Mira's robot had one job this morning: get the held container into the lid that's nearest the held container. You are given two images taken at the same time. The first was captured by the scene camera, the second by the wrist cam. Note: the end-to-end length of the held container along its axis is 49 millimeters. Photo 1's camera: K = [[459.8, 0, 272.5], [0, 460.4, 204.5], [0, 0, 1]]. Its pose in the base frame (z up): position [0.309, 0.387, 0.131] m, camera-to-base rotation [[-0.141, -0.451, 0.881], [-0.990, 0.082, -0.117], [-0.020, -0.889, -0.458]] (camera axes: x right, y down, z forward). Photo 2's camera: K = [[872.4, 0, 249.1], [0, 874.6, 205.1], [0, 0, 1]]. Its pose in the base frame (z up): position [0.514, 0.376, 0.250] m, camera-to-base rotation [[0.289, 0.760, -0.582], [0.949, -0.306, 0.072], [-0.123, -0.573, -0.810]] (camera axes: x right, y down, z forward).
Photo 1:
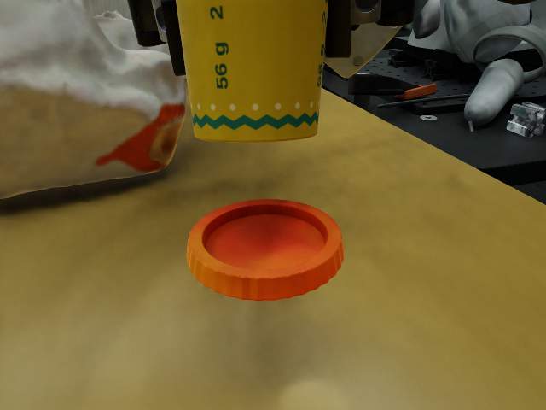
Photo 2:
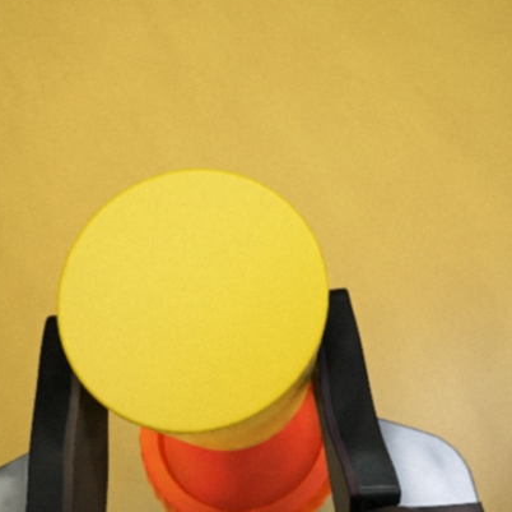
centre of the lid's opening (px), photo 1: (265, 232)
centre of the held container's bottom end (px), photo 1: (256, 135)
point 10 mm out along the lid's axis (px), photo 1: (264, 204)
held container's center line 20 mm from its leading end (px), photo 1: (254, 61)
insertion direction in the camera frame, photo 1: [0.02, 0.89, 0.46]
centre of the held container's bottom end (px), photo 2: (227, 363)
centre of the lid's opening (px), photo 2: (240, 423)
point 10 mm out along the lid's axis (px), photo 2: (234, 406)
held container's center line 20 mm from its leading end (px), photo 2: (214, 339)
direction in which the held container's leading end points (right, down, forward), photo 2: [0.09, 0.39, 0.92]
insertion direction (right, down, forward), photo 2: [0.12, 0.57, 0.81]
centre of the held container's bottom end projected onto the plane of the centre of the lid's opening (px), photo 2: (246, 422)
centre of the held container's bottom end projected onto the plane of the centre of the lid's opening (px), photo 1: (259, 232)
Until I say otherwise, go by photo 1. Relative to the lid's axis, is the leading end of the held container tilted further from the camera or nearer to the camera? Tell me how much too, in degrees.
12° nearer
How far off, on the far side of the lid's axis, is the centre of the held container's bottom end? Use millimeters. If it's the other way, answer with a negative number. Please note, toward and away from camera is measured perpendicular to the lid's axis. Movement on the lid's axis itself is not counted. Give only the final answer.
+0.1
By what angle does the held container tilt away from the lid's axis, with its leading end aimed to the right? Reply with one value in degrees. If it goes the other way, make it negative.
-1
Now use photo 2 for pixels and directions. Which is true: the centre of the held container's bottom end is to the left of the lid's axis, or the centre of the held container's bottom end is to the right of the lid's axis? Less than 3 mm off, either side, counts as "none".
none
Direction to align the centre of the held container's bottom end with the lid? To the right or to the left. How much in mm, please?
1.6 mm left
